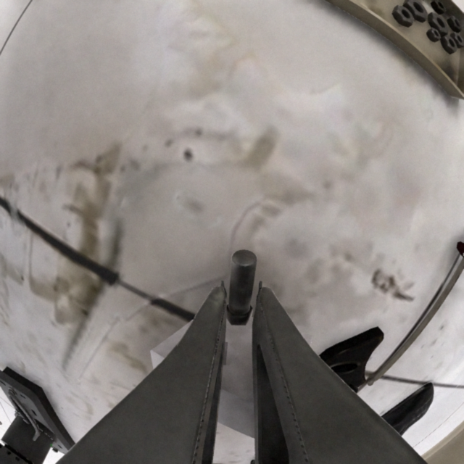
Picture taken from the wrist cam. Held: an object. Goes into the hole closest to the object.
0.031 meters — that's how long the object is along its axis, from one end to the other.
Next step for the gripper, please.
Swing the object's tail end 18° away from the viewer, pivoting on its leading end. Move the object 7 mm to the left and 5 mm toward the viewer. Then push it straight in.
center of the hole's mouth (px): (218, 352)
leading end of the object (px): (238, 316)
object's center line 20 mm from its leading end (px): (241, 282)
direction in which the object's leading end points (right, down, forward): [-0.05, 0.84, 0.54]
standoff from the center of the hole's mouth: 17 mm
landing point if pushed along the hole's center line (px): (234, 346)
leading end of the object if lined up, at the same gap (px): (220, 321)
